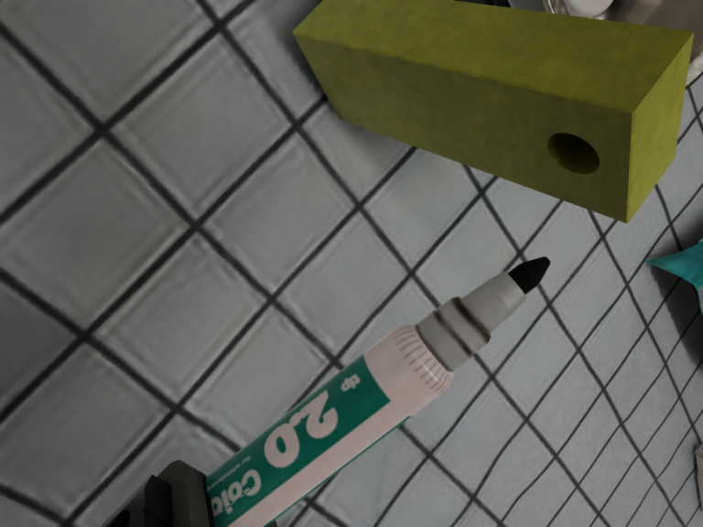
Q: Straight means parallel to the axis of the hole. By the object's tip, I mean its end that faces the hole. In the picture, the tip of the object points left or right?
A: right
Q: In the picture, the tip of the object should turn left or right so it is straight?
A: left
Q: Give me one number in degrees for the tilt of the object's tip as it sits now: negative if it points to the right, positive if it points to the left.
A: -15°
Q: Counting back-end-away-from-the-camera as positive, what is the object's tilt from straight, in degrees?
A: 17 degrees
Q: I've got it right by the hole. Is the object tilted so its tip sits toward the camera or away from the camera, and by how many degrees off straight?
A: Tip toward the camera, 17°
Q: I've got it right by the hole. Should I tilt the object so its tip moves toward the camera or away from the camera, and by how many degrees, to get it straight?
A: Tip away from the camera, 17°
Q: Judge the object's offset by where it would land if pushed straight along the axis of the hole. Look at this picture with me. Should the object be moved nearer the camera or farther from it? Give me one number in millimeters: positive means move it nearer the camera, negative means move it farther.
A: -6.5 mm
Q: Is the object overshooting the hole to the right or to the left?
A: right
